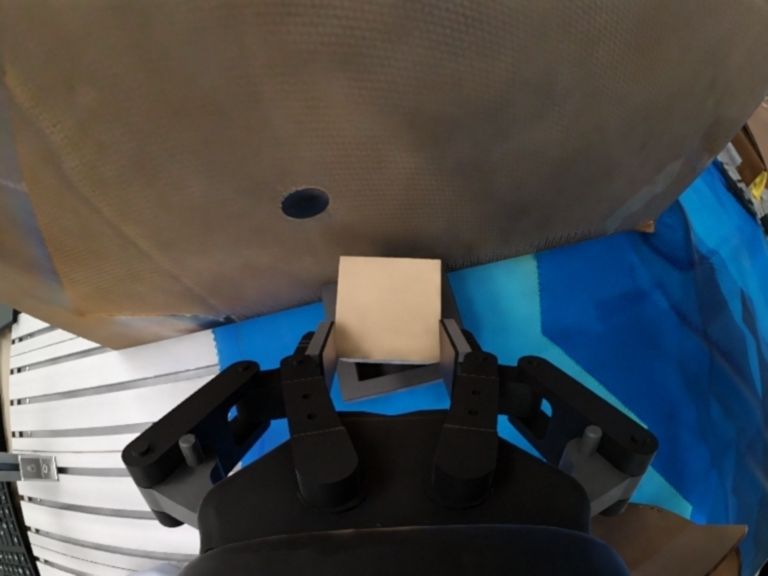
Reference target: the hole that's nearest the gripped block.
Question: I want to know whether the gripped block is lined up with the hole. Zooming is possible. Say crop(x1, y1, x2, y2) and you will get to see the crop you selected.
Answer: crop(330, 270, 500, 440)
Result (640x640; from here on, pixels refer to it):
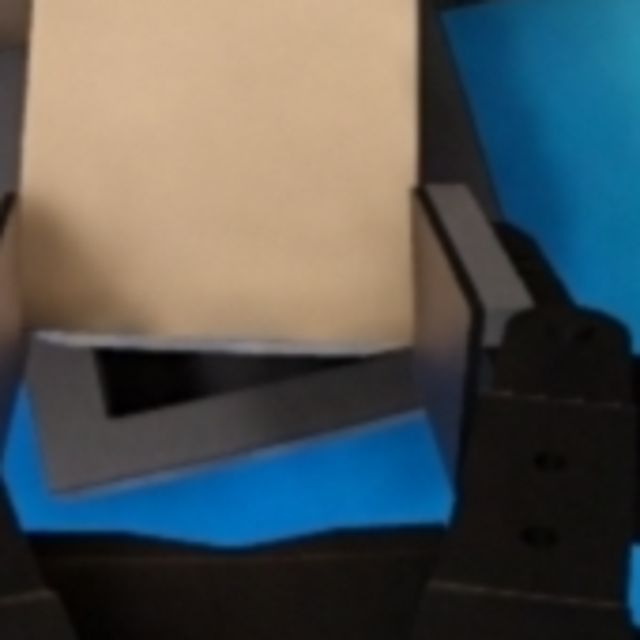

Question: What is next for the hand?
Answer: Tilt the gripped block's tail end 7° up in the image, pivoting on its bottom. Twist it 15° counterclockwise, as seen from its tail end. Move the gripped block 0.36 cm down in the image. Then guide it straight in.

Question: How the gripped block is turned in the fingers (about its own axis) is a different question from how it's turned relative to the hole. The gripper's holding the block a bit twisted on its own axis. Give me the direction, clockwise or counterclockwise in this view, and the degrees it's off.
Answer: Clockwise, 3°

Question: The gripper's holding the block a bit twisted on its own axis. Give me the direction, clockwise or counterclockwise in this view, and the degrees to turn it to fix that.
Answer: Counterclockwise, 3°
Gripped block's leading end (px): (218, 198)
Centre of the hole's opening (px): (217, 249)
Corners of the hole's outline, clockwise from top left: (49, 147), (319, 87), (392, 353), (107, 420)
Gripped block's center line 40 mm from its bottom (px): (220, 153)
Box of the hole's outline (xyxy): [49, 87, 392, 420]
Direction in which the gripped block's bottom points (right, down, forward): [0.01, 0.25, 0.97]

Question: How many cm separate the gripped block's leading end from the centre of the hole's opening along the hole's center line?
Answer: Can't tell exactly when looking along the axis: roughly 0.80 to 3.20 cm. A look from the side would settle it.
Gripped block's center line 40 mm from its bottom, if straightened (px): (223, 118)
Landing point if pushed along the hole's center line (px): (216, 229)
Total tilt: 7°
